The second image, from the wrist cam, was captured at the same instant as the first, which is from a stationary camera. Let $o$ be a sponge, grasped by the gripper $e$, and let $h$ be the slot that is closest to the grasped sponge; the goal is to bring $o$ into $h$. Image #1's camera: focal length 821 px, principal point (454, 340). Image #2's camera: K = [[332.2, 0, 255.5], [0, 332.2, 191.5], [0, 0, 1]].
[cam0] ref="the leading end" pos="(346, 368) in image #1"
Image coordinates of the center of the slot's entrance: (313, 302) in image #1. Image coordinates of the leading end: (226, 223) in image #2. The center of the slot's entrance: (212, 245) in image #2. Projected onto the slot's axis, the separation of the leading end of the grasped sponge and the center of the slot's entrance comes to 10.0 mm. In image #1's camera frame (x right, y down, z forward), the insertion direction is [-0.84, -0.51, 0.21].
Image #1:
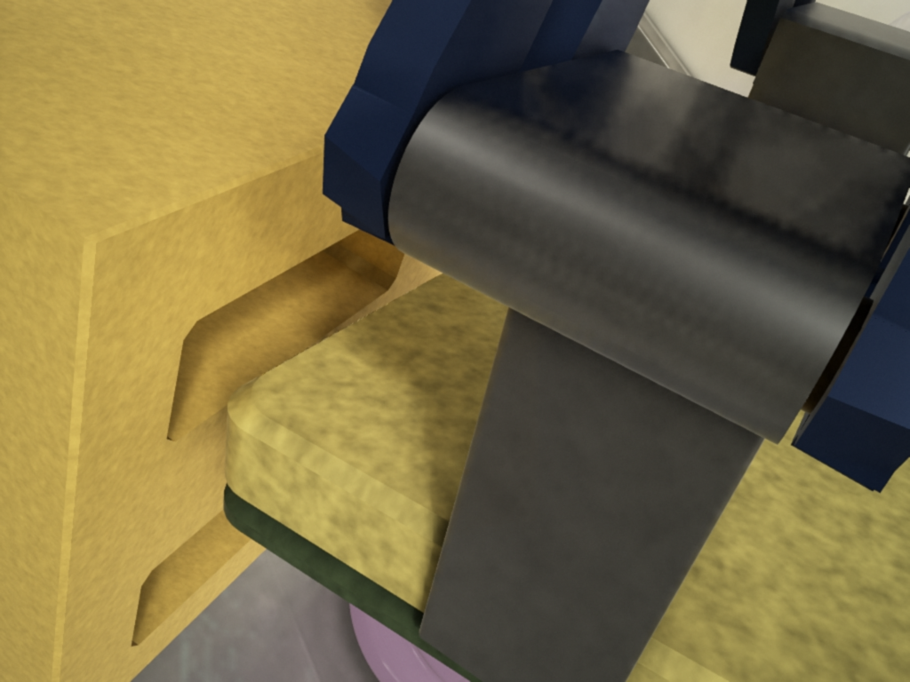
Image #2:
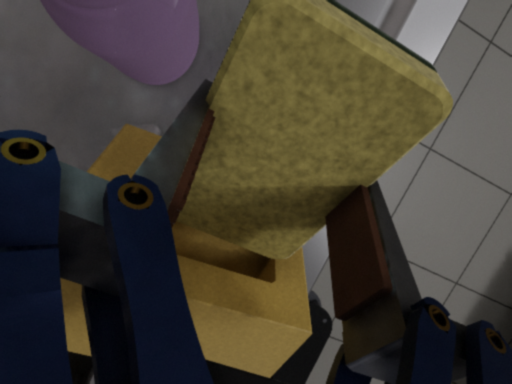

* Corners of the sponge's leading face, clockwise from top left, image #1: (219, 388), (448, 262), (431, 354), (215, 504)
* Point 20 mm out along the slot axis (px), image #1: (416, 365)
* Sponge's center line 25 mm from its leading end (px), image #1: (478, 436)
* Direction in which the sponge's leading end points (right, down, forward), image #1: [-0.84, -0.40, 0.37]
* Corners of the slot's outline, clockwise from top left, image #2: (151, 208), (274, 248), (275, 284), (135, 242)
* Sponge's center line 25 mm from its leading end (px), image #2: (250, 191)
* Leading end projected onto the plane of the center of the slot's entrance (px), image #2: (218, 238)
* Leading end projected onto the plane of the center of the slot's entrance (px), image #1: (297, 336)
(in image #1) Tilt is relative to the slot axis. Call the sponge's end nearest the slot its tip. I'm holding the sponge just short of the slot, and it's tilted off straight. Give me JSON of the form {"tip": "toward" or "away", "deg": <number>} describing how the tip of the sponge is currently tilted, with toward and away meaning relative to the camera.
{"tip": "away", "deg": 10}
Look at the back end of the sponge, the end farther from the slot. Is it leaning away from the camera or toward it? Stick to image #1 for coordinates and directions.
Toward it
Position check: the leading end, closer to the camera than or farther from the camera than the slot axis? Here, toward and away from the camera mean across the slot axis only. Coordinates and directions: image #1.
Farther
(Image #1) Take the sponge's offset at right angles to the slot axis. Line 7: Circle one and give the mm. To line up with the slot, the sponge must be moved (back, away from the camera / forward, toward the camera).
Forward, toward the camera, 2.1 mm
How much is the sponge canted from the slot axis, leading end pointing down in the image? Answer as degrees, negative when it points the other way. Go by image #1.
5
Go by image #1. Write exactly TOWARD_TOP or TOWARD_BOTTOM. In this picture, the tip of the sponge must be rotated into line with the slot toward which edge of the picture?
TOWARD_TOP
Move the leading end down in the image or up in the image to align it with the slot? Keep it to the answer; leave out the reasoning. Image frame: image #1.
Up
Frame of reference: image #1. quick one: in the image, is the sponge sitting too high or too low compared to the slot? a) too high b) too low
b
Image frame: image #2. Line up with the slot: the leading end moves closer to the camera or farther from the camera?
Closer
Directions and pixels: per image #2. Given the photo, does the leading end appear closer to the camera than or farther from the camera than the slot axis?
Farther
